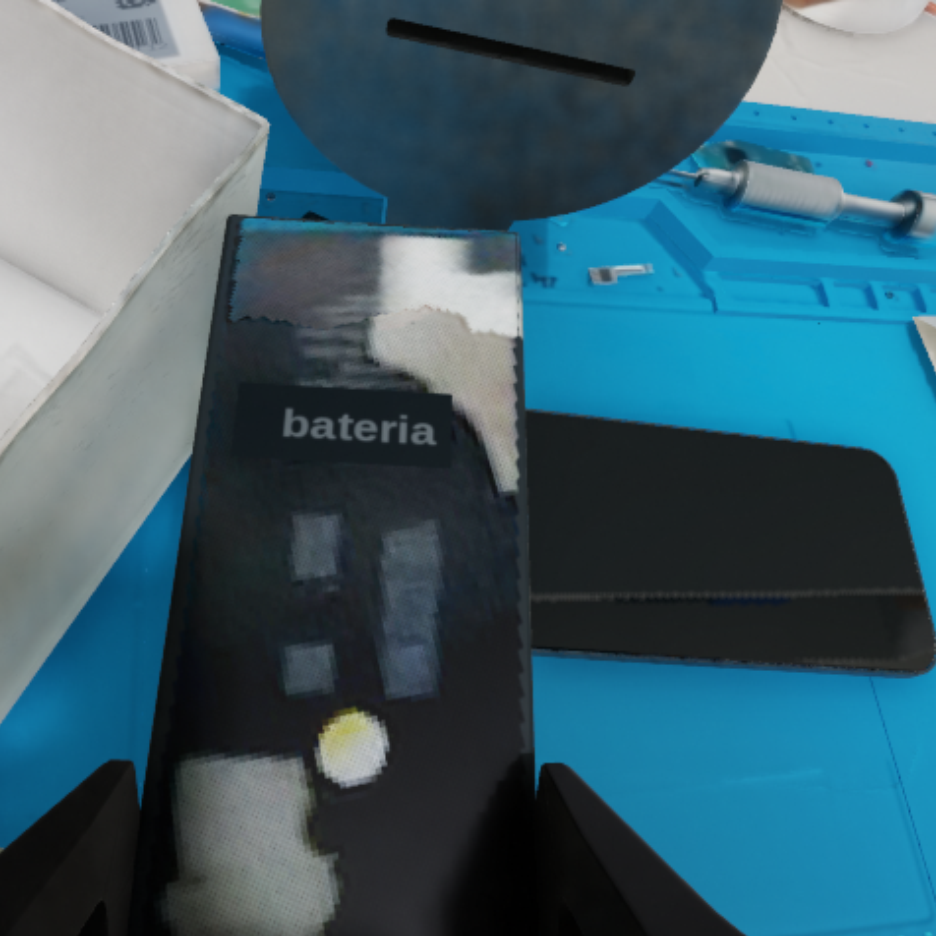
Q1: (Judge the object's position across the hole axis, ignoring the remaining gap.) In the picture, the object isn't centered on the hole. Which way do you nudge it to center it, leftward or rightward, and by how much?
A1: Rightward, 23 mm
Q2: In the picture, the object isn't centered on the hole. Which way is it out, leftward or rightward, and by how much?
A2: Leftward, 23 mm
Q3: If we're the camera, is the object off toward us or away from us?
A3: toward us
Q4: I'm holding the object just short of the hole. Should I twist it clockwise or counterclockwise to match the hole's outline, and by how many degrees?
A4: Clockwise, 8.2 degrees.
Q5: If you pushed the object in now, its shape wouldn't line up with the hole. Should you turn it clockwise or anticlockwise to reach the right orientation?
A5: Turn it clockwise.
